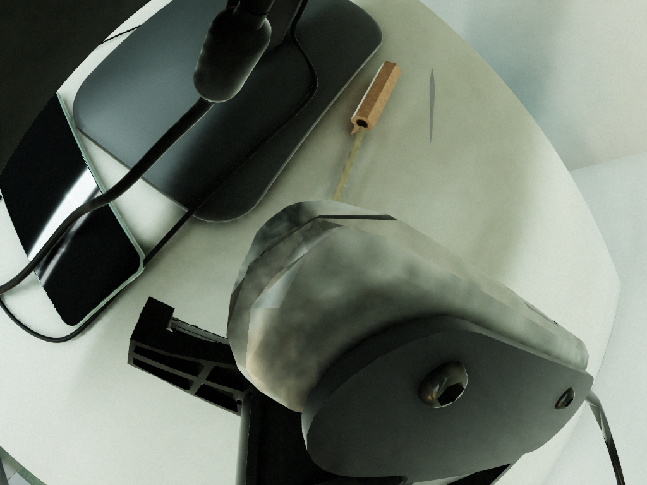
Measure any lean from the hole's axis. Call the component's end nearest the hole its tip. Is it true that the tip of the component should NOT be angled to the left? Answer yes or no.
yes
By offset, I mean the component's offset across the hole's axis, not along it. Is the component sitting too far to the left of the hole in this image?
No
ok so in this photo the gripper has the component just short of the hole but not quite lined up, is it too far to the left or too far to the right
too far to the right
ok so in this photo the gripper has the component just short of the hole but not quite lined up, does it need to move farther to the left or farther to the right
farther to the left
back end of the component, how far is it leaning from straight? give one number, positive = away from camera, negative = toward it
+5°
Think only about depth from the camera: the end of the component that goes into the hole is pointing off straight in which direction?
Toward the camera
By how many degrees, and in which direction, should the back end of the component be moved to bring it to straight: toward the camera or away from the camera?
5°, toward the camera
